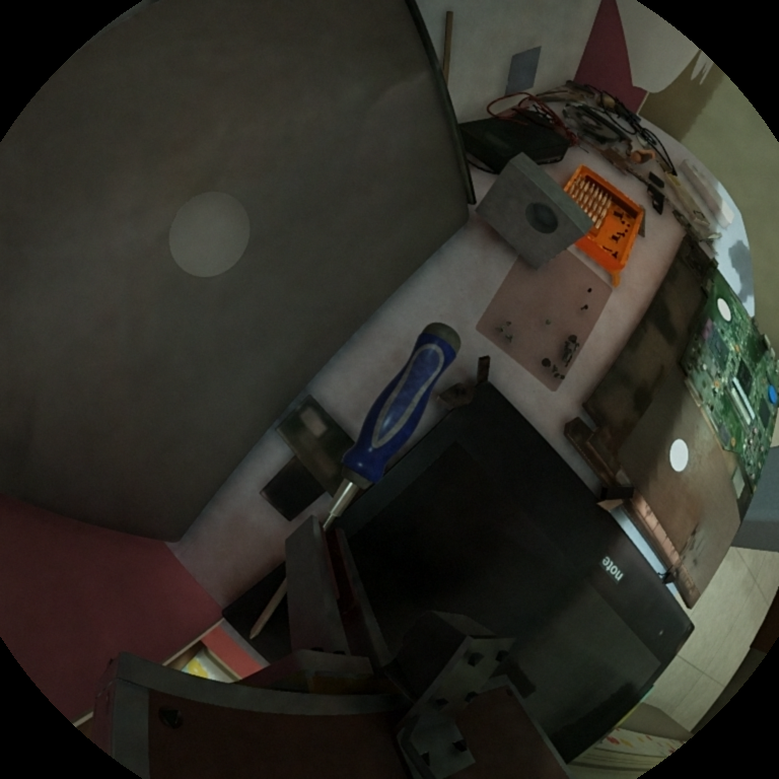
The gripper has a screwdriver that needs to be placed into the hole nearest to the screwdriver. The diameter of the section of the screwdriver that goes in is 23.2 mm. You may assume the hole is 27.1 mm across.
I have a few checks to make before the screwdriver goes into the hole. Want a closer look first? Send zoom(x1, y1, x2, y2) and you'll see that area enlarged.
zoom(240, 180, 600, 540)
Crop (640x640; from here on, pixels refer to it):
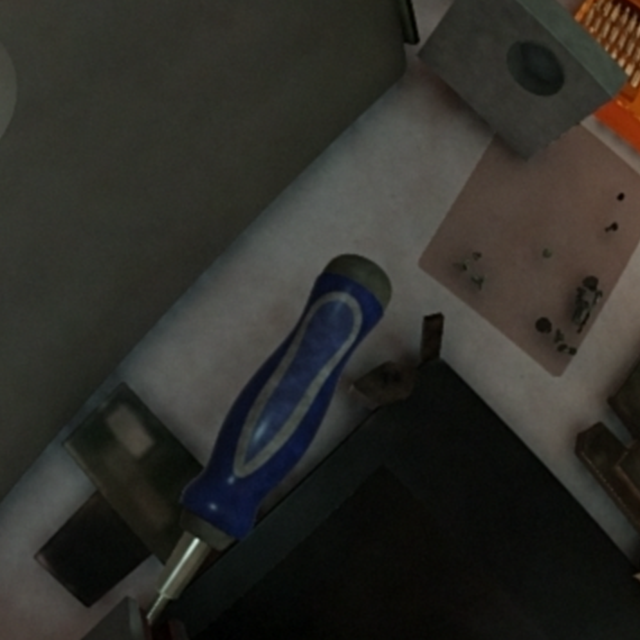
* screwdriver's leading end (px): x=367, y=268
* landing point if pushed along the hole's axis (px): x=545, y=77
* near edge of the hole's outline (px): x=551, y=50
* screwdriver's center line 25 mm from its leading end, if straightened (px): x=314, y=324
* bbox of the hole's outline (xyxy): [506, 39, 564, 96]

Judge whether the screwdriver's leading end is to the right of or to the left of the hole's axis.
right

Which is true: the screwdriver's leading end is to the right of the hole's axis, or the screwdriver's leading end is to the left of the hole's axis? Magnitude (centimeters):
0.6 cm right
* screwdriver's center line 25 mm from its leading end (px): x=328, y=331
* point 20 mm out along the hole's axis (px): x=513, y=90
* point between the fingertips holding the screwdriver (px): x=131, y=634

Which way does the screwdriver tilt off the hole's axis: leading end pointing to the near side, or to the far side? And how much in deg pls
7° to the far side

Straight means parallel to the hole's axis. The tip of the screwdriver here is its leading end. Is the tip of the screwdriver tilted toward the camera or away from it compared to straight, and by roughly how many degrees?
Away from the camera, 7°
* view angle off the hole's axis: 40°

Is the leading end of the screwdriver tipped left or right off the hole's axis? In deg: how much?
10° left

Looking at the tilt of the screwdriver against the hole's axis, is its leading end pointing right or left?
left
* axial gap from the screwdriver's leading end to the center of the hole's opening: 12.3 cm
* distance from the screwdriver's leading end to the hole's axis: 0.6 cm
